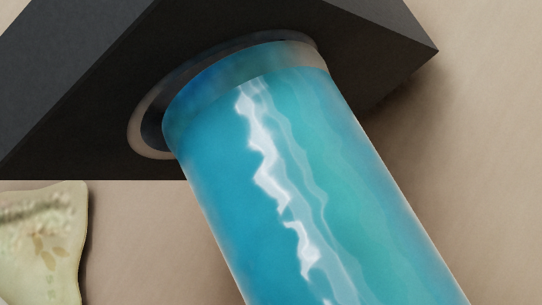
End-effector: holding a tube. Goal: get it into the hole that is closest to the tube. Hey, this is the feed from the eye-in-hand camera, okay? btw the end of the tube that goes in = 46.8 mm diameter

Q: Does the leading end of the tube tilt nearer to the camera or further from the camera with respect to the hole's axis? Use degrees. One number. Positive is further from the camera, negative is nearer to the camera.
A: 1
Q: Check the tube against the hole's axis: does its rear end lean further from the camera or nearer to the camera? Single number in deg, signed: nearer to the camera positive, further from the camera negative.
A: 1
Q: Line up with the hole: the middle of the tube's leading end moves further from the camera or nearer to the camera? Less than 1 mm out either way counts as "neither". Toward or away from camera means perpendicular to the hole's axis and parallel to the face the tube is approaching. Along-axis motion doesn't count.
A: neither
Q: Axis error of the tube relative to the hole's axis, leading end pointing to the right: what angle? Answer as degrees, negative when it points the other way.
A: 1
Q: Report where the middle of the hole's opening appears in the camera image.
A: (227, 99)
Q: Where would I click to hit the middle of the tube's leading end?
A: (242, 93)
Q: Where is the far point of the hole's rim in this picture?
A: (245, 130)
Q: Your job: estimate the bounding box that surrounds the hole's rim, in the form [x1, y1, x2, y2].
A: [140, 38, 307, 152]
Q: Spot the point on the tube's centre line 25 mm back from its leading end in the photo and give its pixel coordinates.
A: (284, 170)
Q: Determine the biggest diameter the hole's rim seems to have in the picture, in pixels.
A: 184
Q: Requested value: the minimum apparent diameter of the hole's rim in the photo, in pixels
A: 82
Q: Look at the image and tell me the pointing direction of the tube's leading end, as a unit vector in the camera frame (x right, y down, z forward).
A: [-0.48, -0.78, 0.40]
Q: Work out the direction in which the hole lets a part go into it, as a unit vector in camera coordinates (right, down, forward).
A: [-0.49, -0.79, 0.38]
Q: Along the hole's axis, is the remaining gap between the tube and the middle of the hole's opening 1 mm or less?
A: yes
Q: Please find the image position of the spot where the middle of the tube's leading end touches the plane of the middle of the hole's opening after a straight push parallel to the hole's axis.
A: (240, 91)
